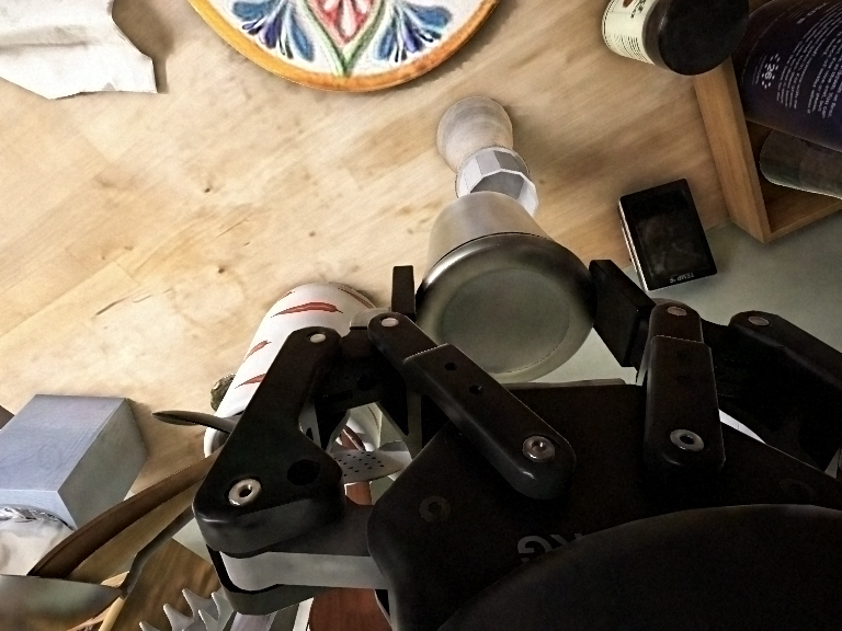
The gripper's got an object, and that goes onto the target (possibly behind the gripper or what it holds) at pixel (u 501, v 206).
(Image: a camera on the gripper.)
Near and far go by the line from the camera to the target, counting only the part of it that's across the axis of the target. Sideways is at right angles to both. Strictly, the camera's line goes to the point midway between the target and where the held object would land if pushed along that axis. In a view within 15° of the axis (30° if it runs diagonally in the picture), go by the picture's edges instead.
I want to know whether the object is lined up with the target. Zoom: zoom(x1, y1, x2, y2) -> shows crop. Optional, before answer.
zoom(340, 90, 590, 340)
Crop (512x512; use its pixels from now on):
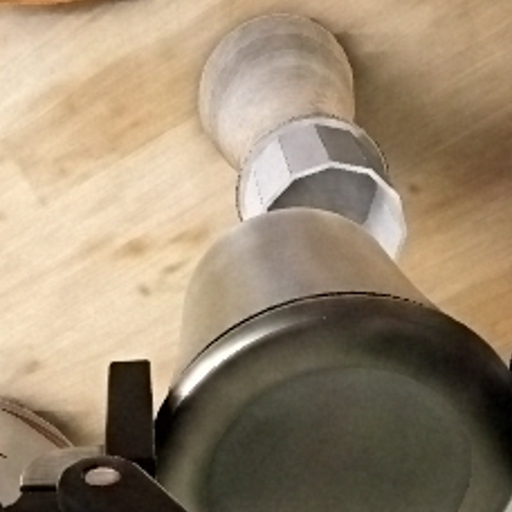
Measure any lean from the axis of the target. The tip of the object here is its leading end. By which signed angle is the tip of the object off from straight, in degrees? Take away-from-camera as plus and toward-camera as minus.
-3°
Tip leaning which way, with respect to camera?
Toward the camera.
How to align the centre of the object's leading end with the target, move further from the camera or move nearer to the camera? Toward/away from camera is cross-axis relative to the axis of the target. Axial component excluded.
further
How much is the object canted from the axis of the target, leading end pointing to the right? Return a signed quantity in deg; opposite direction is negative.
-1
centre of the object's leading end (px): [289, 310]
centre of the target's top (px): [330, 238]
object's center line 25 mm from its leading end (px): [305, 368]
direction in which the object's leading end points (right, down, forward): [-0.03, -0.59, 0.81]
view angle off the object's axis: 28°
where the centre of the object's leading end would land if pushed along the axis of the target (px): [266, 218]
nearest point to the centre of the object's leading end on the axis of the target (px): [367, 333]
